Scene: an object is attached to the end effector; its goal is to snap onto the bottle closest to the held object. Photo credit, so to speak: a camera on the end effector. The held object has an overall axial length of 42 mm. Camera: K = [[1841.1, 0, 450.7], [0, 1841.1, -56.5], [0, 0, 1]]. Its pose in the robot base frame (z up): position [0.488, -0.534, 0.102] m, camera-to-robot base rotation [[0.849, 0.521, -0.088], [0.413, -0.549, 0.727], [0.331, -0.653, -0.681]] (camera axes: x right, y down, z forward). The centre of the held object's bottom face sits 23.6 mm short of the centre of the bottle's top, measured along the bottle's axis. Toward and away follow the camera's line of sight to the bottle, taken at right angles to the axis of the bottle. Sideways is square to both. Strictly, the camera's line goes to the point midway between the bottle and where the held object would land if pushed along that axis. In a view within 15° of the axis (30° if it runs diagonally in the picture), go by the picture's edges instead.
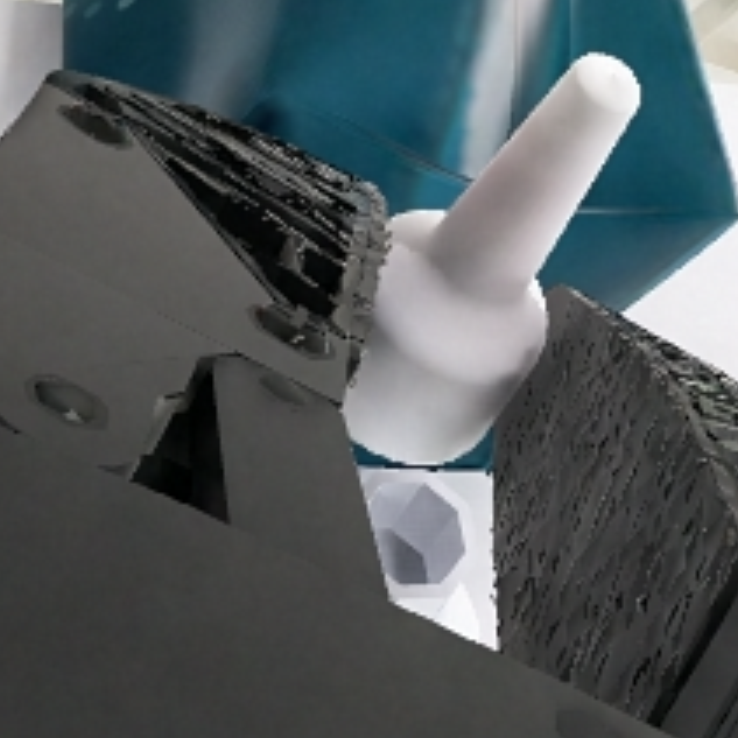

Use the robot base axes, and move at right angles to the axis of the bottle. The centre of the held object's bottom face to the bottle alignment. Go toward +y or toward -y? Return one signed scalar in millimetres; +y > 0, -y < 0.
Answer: 1.9

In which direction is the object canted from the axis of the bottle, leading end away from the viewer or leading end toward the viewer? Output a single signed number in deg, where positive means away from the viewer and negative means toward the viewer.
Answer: -10

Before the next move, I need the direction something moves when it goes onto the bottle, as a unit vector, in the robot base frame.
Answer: [0.00, 0.00, -1.00]

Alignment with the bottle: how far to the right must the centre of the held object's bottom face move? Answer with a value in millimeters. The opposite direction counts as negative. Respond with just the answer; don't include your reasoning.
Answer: 9.9

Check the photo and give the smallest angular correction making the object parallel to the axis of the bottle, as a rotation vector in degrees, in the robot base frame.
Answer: [10, -3, 0]

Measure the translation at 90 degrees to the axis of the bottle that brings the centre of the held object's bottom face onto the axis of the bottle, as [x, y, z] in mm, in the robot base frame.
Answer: [10.0, 1.9, 0.0]

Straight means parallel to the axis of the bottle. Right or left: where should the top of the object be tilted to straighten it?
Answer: left
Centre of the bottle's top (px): (412, 532)
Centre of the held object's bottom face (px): (392, 380)
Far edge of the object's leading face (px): (434, 321)
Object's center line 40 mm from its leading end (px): (599, 94)
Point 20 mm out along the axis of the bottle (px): (478, 441)
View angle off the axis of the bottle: 31°
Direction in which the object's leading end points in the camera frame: [-0.44, 0.71, 0.54]
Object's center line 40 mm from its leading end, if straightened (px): (549, 131)
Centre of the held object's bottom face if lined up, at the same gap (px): (491, 423)
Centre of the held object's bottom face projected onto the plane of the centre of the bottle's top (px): (321, 493)
